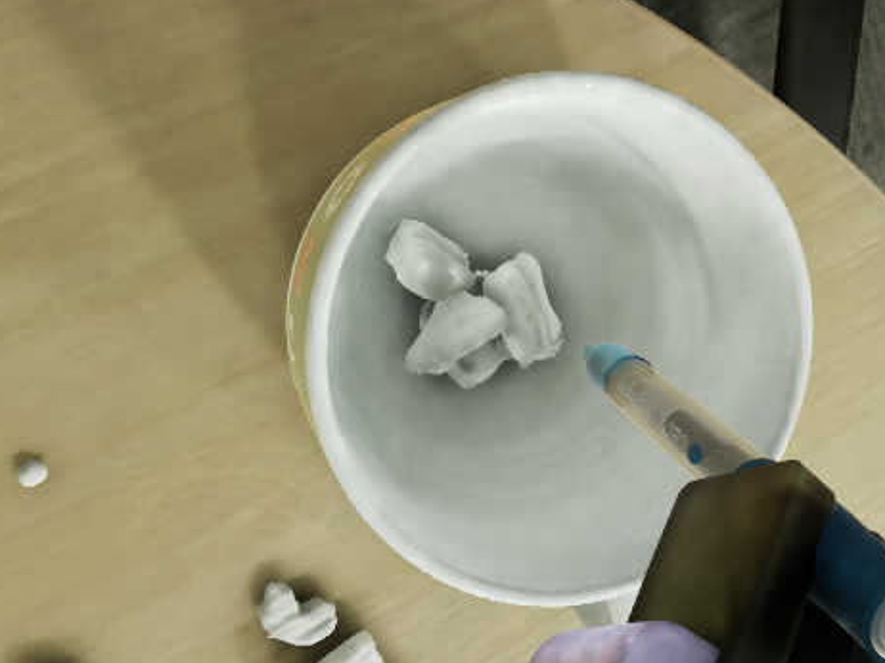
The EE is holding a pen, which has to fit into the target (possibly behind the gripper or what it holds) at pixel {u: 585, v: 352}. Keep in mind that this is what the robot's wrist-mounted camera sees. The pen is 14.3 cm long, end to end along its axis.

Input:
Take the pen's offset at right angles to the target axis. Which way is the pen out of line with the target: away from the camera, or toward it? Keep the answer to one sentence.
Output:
It is out of line toward the camera.
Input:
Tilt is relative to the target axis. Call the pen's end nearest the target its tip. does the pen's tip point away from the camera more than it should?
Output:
yes
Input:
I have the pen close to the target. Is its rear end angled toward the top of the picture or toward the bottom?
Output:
Bottom
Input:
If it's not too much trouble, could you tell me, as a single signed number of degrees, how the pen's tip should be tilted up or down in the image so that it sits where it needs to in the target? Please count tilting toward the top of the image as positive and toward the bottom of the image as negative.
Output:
-6.7°
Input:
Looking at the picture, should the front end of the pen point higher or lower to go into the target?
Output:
lower
